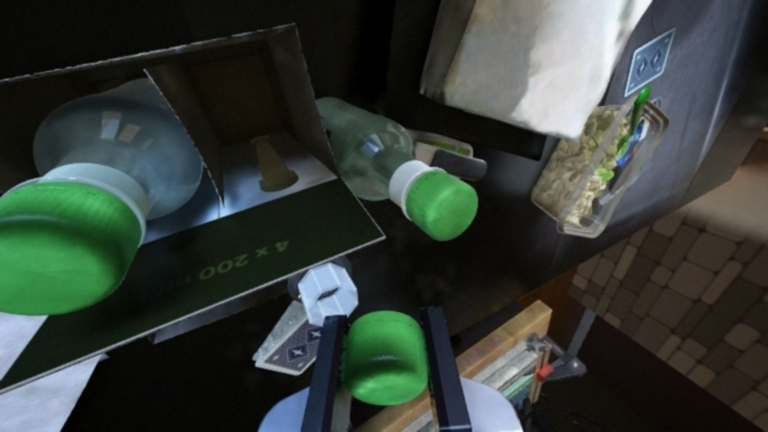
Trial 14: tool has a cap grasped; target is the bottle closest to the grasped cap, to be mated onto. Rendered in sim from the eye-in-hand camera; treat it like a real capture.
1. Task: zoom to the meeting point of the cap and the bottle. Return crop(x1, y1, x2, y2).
crop(270, 250, 440, 420)
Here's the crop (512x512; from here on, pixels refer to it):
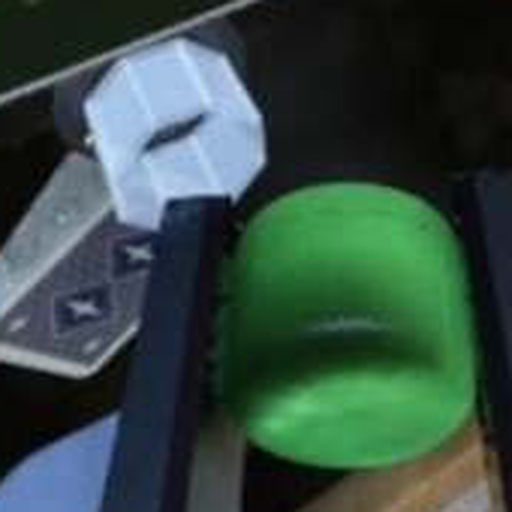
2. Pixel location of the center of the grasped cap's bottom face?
x=347, y=257
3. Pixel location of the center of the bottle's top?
x=191, y=169
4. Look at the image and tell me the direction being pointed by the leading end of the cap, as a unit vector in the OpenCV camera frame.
[-0.01, -0.51, 0.86]
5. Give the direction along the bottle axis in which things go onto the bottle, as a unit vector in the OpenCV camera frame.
[-0.45, -0.45, 0.77]
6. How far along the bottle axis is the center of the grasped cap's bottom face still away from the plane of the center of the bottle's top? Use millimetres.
16.8 mm
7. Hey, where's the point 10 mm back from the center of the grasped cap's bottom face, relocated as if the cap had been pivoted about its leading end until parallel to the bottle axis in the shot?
x=390, y=331
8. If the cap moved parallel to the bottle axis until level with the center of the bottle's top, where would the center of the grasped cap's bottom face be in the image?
x=288, y=157
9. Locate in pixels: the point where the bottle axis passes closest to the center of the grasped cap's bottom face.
x=241, y=279
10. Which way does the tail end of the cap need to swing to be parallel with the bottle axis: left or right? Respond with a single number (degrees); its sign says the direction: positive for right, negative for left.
+25
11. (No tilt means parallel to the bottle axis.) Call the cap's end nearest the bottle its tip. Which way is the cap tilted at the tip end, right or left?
Right
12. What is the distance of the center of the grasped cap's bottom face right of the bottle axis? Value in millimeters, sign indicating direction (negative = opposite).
+11.2
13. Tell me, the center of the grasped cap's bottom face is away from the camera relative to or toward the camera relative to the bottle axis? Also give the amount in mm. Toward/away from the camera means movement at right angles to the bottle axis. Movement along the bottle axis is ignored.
7.5 mm away
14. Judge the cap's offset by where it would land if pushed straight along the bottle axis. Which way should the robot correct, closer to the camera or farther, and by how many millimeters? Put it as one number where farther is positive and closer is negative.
-7.5 mm
